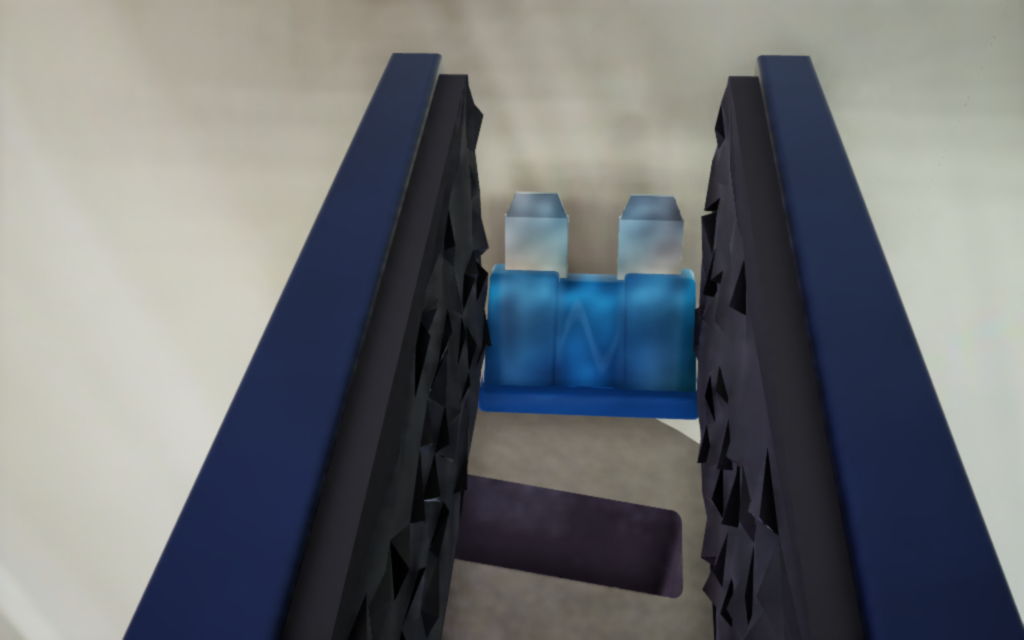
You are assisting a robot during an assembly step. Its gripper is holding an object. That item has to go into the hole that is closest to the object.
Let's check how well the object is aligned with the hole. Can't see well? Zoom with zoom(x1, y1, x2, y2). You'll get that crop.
zoom(200, 70, 770, 640)
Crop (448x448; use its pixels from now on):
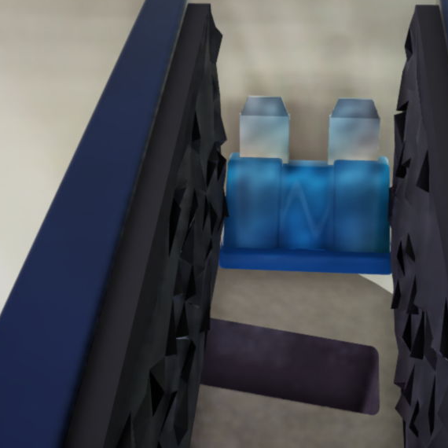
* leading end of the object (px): (305, 261)
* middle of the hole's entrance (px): (273, 361)
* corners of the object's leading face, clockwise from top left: (223, 247), (389, 253), (393, 276), (217, 269)
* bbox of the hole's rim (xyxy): [158, 312, 379, 416]
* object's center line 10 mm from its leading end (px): (307, 178)
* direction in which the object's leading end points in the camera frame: [0.00, 0.92, 0.39]
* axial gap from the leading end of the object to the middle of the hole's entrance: 12.3 mm
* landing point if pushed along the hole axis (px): (289, 343)
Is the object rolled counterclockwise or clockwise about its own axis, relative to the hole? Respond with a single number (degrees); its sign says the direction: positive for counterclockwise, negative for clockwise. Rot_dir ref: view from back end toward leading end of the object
2
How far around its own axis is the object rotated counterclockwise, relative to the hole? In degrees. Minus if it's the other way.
2
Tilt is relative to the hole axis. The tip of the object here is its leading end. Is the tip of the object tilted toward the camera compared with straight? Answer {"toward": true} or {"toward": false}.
{"toward": true}
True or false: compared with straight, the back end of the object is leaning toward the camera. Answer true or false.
false
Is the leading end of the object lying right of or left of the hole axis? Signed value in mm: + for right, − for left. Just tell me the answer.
1.5
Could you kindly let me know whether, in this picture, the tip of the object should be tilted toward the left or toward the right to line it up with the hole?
The tip should be tilted toward the left.
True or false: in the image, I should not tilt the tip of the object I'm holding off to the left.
False
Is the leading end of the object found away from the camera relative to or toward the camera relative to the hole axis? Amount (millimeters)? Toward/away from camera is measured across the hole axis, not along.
away, 3.6 mm
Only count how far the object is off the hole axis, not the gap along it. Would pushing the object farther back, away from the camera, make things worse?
Yes
